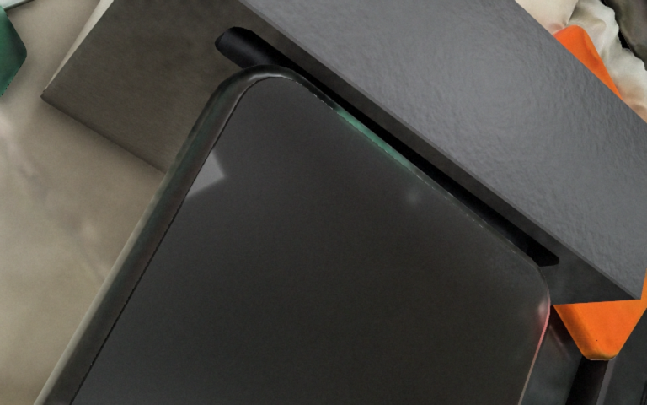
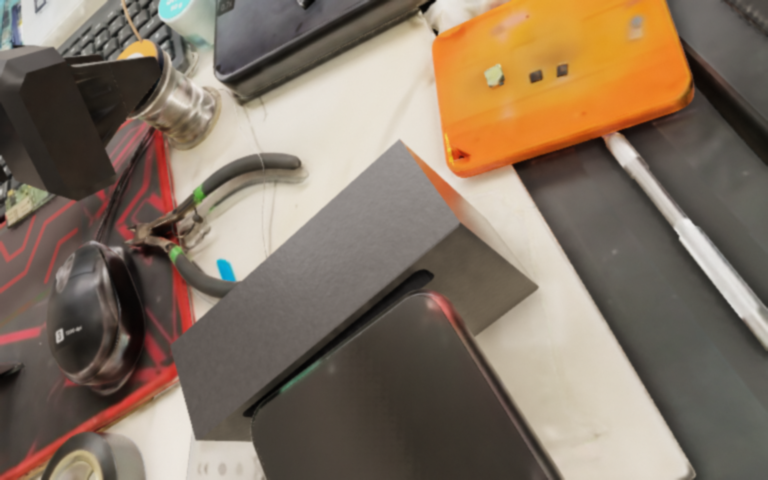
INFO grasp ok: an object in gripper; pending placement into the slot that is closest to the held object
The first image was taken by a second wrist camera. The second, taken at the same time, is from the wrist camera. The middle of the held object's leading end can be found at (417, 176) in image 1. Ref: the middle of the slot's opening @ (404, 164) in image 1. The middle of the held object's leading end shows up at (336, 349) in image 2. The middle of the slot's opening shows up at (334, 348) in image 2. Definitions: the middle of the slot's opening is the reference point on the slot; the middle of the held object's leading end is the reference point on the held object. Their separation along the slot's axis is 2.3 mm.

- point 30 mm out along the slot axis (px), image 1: (350, 316)
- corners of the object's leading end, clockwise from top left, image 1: (258, 65), (281, 53), (552, 269), (520, 269)
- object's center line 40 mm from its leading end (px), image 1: (326, 388)
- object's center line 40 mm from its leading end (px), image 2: (396, 470)
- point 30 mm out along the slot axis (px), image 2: (374, 433)
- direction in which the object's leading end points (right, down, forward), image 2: [-0.46, -0.75, 0.47]
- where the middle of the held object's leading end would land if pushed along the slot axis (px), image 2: (333, 343)
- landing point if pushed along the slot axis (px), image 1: (421, 165)
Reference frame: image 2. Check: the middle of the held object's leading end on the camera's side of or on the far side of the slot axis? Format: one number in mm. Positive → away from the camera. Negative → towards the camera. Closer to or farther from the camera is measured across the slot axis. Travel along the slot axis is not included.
-3
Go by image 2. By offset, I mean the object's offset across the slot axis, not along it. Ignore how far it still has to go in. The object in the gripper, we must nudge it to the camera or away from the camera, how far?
Away from the camera, 3 mm.
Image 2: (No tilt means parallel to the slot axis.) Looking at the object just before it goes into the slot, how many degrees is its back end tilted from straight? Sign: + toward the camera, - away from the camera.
-5°
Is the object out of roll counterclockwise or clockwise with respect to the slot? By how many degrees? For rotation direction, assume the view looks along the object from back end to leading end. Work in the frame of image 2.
clockwise, 2 degrees
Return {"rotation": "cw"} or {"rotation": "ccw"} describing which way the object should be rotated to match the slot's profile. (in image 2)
{"rotation": "ccw"}
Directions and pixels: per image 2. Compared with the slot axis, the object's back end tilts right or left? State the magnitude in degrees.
right, 1 degree
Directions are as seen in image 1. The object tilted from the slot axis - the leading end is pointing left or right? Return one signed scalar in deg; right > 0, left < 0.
4
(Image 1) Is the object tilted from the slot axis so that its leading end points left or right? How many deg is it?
right, 4 degrees
